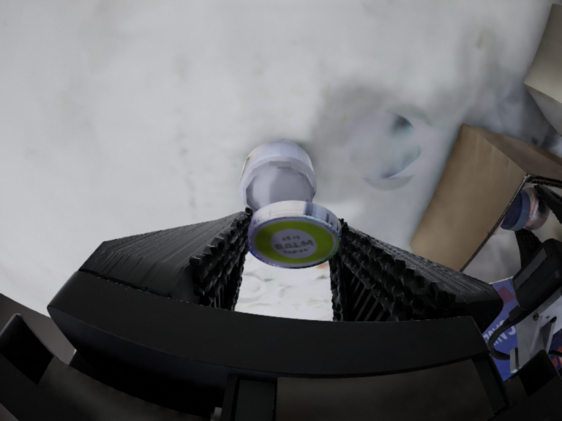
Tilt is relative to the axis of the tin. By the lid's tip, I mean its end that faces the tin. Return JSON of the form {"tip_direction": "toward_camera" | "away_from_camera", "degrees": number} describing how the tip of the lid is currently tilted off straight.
{"tip_direction": "toward_camera", "degrees": 6}

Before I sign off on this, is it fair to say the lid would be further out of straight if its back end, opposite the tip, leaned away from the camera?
Yes

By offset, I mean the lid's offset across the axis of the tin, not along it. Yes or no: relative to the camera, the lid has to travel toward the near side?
Yes

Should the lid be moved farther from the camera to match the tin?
No

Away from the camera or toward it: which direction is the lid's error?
Away from the camera.

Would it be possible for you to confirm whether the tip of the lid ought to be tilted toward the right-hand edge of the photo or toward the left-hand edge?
It ought to be tilted toward the left-hand edge.

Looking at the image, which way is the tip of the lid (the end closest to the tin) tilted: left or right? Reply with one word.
right

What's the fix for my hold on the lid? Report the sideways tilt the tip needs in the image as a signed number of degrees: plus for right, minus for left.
-8°

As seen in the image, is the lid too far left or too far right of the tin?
Too far right

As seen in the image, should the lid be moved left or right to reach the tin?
Left
